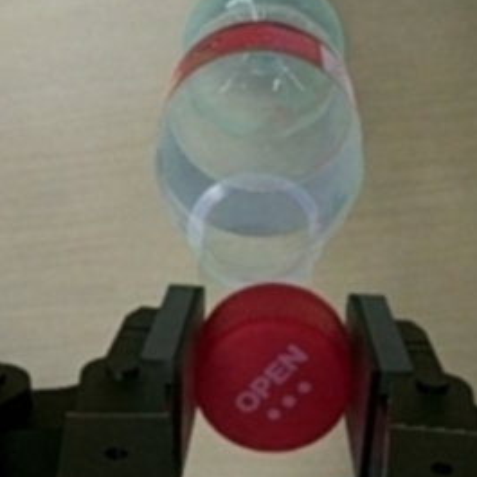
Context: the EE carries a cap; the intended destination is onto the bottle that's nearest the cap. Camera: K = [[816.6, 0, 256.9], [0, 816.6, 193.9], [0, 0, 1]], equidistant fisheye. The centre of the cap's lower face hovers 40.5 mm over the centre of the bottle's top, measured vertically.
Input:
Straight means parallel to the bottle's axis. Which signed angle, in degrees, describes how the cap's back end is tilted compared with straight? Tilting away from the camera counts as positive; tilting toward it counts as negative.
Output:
-13°

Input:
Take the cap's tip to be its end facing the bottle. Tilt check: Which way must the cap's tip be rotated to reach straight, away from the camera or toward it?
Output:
The tip must be rotated 13° toward the camera.

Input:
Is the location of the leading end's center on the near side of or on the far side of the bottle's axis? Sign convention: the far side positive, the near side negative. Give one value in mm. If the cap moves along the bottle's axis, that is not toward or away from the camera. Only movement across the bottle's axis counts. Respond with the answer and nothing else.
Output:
+0.5

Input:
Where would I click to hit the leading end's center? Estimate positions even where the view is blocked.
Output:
(273, 351)

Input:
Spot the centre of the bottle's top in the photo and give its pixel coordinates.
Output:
(256, 235)

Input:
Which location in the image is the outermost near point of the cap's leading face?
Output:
(275, 282)

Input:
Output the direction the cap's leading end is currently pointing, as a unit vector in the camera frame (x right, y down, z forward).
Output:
[0.03, -0.29, 0.96]

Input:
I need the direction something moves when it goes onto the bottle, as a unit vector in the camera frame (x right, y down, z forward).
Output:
[0.02, -0.49, 0.87]

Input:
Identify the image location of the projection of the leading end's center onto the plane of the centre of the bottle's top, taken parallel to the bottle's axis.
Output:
(274, 237)

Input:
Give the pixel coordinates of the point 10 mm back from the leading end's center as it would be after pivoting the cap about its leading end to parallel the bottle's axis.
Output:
(273, 387)

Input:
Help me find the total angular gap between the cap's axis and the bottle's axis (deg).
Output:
13
